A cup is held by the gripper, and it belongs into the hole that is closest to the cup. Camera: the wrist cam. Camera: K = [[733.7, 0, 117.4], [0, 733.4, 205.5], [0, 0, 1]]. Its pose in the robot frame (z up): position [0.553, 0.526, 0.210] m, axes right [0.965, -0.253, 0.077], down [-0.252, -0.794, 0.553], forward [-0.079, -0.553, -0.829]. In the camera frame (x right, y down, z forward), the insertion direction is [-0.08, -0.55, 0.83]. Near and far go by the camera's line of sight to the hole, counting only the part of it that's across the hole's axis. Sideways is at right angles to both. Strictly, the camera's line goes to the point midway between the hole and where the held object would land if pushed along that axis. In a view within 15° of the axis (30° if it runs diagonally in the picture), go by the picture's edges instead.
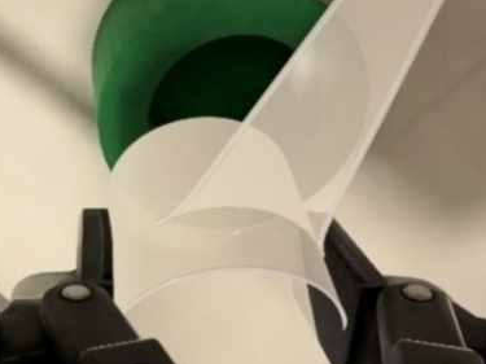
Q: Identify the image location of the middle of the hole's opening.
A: [234, 118]

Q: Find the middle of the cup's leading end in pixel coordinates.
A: [196, 183]

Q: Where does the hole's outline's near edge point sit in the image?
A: [207, 42]

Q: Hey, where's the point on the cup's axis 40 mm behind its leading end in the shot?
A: [219, 315]

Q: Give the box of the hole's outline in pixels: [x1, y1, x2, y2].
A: [147, 34, 321, 192]

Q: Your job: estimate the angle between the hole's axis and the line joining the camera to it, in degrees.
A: 30°

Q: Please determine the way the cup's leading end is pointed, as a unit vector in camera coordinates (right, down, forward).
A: [-0.04, -0.70, 0.72]

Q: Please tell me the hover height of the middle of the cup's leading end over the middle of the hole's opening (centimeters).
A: 2.29 cm

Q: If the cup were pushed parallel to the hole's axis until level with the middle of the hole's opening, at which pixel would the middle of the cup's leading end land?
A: [182, 138]

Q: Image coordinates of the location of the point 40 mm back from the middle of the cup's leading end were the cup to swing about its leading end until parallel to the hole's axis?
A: [230, 290]

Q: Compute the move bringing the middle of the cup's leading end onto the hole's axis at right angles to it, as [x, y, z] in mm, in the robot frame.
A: [14.6, 1.8, 0.0]

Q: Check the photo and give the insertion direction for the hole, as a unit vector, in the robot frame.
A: [0.00, 0.00, -1.00]

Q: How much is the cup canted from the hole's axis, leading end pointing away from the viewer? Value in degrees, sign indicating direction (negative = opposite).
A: -9

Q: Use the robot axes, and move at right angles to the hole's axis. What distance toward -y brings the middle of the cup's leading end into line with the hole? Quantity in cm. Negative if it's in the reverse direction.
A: -0.18

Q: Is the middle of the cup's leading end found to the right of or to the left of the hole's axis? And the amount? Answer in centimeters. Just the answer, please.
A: Left, 1.47 cm

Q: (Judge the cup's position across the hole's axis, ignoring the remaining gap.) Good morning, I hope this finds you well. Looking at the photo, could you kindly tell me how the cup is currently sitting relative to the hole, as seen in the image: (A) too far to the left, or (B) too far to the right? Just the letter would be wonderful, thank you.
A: A

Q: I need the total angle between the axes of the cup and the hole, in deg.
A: 11°
